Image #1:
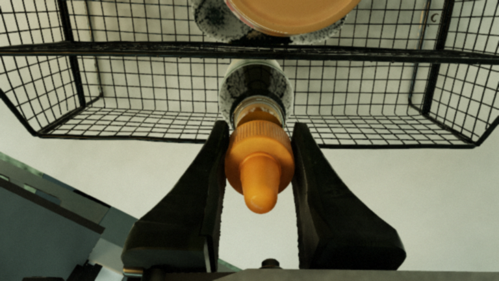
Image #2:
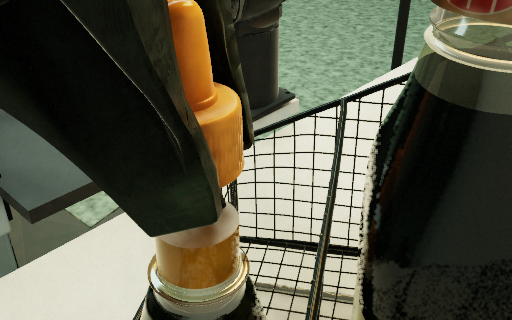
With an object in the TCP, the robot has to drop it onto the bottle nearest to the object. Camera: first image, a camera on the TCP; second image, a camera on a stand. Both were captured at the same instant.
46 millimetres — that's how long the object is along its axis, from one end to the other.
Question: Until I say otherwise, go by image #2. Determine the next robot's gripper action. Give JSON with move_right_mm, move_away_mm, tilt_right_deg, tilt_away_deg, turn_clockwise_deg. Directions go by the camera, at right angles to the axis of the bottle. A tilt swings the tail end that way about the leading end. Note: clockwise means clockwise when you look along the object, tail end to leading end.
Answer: {"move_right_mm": 1.3, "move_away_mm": -1.2, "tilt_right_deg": 0, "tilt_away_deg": -1, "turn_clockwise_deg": 0}
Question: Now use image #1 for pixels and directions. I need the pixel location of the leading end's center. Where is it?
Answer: (258, 151)
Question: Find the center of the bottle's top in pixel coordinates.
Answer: (259, 134)
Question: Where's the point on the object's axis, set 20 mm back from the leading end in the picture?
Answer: (260, 170)
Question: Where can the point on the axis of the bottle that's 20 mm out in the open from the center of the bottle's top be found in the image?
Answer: (260, 149)
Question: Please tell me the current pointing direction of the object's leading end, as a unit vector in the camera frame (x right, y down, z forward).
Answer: [0.01, -0.38, 0.93]
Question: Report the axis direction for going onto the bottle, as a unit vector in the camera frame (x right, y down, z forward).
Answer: [-0.01, -0.38, 0.93]
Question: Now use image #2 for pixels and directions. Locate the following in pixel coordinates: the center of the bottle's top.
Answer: (196, 220)
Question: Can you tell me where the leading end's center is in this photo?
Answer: (187, 164)
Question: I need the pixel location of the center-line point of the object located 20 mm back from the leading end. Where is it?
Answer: (183, 99)
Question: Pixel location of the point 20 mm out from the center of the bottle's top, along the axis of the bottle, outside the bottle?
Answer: (192, 162)
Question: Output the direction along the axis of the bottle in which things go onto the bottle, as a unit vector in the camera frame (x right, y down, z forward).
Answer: [0.00, 0.85, 0.53]
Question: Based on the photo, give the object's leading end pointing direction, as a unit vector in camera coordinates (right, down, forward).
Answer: [0.00, 0.85, 0.52]
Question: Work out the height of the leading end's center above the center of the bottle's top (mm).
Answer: 18.7
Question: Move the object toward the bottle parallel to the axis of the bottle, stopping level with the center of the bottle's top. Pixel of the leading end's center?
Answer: (191, 217)
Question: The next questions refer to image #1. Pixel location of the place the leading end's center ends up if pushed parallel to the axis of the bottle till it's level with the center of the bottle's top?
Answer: (257, 136)
